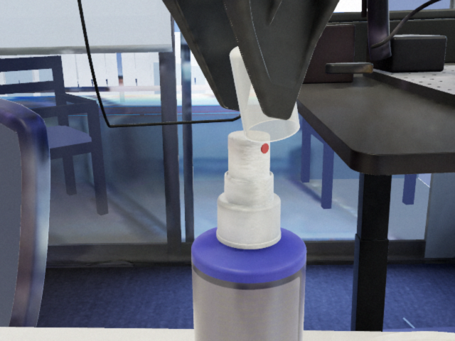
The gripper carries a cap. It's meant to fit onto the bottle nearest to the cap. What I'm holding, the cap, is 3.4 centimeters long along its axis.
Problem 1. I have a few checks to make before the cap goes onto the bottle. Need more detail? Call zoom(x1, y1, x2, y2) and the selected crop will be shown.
zoom(200, 70, 340, 210)
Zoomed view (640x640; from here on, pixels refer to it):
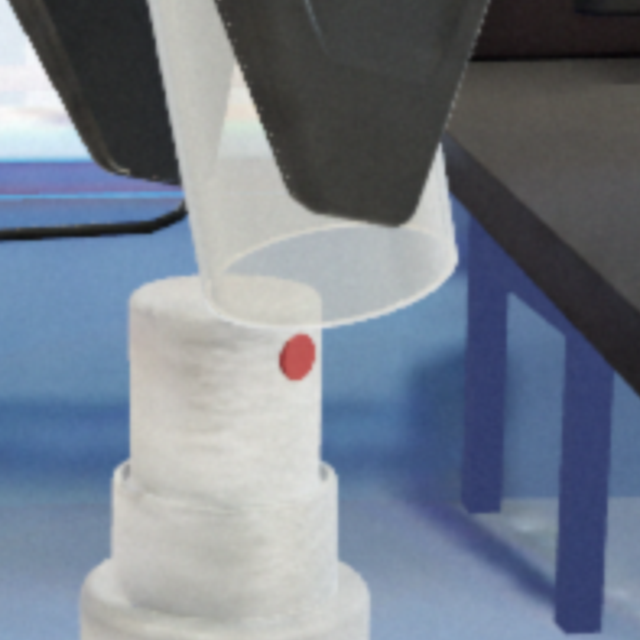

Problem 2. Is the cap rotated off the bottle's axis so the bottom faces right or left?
Right

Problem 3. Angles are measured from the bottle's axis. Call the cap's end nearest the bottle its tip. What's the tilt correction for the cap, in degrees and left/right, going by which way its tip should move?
10° left

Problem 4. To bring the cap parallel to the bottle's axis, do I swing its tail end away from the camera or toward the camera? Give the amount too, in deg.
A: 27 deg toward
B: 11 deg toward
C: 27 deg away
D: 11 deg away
D

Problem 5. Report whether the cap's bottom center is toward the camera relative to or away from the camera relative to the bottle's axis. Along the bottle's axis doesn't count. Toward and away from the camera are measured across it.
Toward

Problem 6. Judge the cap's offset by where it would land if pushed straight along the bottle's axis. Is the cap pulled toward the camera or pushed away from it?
pulled
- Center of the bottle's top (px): (225, 291)
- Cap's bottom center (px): (329, 274)
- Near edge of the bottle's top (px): (223, 313)
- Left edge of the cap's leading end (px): (203, 294)
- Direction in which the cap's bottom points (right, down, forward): [0.19, 0.87, 0.45]
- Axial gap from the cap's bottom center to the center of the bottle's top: 2.7 mm
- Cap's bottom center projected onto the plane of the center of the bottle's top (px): (329, 305)
